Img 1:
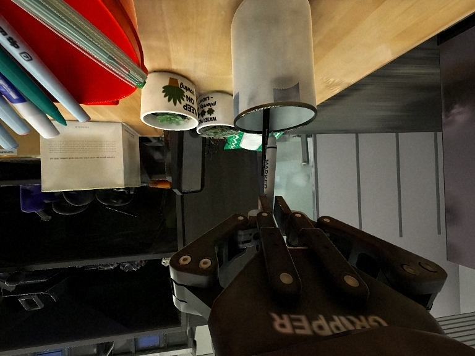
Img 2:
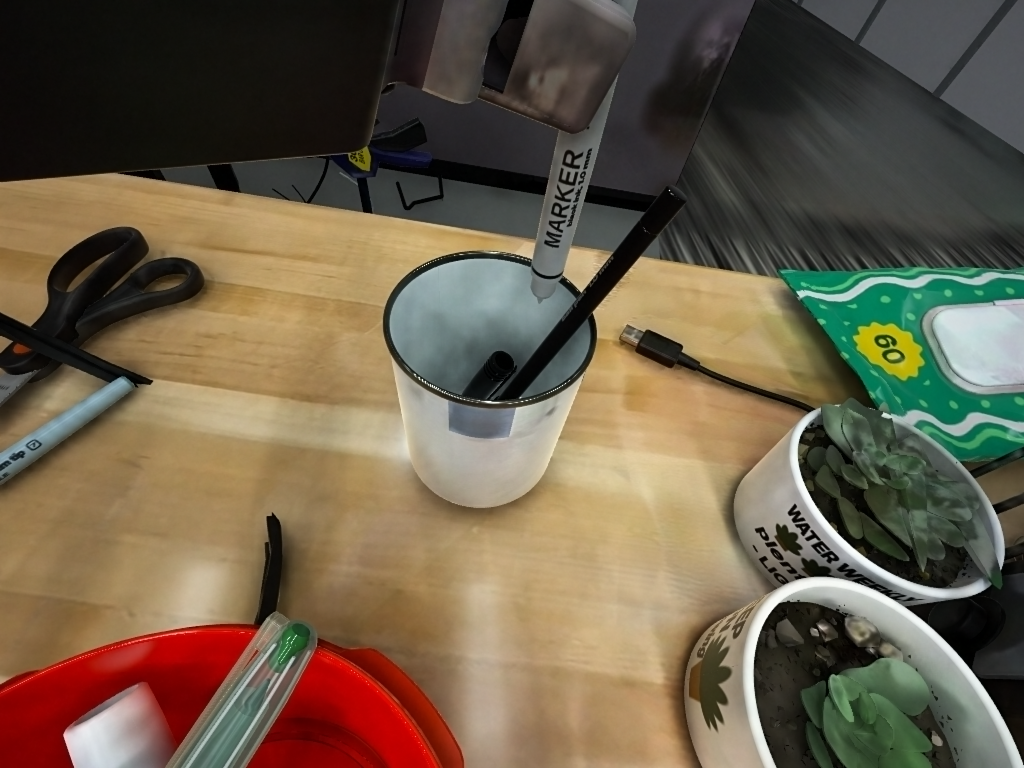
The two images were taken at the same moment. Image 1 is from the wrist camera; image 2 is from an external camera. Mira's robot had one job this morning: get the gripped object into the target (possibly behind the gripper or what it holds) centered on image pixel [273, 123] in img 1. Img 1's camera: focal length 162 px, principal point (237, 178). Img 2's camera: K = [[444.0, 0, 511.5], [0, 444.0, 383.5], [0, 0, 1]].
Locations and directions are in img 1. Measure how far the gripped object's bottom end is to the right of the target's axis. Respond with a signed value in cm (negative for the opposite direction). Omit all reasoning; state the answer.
-0.13
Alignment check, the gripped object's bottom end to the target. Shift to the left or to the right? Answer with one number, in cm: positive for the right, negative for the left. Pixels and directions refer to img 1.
0.13
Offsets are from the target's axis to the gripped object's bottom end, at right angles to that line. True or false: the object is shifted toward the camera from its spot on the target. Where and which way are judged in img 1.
False
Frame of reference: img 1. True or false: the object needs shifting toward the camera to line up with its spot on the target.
True
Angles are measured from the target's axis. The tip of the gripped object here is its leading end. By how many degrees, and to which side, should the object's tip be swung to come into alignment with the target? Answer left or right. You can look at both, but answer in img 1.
5 degrees, left
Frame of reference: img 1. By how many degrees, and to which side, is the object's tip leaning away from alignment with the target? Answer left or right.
5 degrees, right
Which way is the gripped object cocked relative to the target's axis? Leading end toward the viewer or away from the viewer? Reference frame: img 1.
away
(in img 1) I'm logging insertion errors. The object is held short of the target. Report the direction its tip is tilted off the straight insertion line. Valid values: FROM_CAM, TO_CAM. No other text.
FROM_CAM
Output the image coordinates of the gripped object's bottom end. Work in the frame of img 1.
(272, 131)
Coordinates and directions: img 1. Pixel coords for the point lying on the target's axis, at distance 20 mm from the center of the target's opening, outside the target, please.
(274, 144)
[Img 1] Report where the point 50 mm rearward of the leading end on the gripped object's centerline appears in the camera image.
(270, 179)
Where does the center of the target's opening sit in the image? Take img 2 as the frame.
(492, 316)
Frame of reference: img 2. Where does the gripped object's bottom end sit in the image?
(539, 302)
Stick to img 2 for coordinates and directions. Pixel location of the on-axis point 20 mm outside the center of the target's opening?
(497, 270)
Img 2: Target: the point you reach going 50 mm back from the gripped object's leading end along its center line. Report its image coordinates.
(570, 173)
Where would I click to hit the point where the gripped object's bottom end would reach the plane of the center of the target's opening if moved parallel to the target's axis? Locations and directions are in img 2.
(538, 308)
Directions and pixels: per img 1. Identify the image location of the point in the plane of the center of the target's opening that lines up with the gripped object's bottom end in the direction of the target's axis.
(272, 128)
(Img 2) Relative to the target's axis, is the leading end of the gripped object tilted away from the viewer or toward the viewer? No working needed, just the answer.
away
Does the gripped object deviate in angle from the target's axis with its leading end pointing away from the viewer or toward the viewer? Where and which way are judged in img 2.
away
